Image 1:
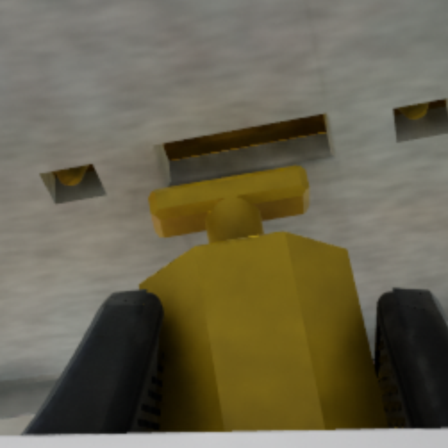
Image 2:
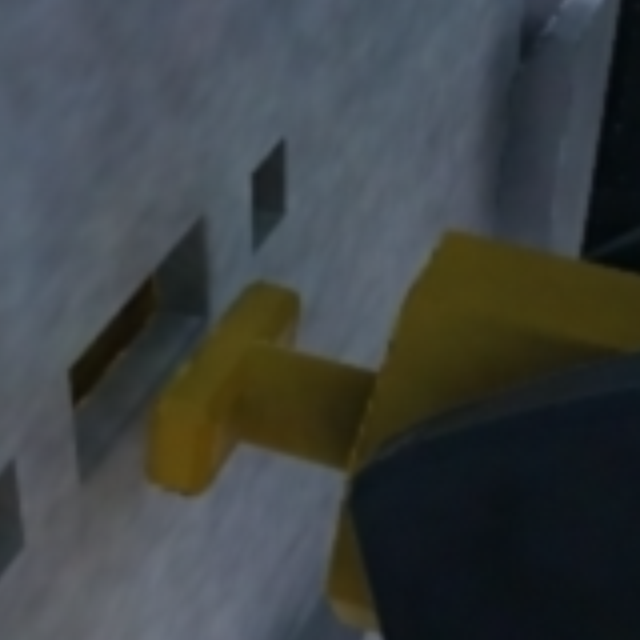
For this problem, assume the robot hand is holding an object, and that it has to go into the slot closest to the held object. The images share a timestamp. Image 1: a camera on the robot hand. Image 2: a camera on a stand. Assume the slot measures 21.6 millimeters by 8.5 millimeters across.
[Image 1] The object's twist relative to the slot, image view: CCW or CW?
CW
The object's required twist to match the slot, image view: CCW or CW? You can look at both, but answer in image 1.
CCW
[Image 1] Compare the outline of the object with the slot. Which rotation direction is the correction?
Counterclockwise
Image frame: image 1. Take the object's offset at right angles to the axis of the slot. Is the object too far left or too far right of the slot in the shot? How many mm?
Left, 2.8 mm
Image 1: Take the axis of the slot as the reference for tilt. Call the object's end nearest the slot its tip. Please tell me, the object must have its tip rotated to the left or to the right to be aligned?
To the right.
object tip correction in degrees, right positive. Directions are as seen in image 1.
4
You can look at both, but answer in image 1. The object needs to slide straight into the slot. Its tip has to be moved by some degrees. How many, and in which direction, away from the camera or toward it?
7 degrees, away from the camera.
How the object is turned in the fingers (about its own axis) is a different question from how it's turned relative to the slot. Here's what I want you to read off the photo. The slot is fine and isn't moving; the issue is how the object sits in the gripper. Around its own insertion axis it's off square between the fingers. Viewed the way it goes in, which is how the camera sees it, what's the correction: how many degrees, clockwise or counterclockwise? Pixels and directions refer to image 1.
2 degrees clockwise
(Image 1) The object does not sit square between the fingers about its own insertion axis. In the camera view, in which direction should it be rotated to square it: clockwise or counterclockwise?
Clockwise
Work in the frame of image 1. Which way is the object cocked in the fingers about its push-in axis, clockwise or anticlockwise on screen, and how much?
anticlockwise, 2°
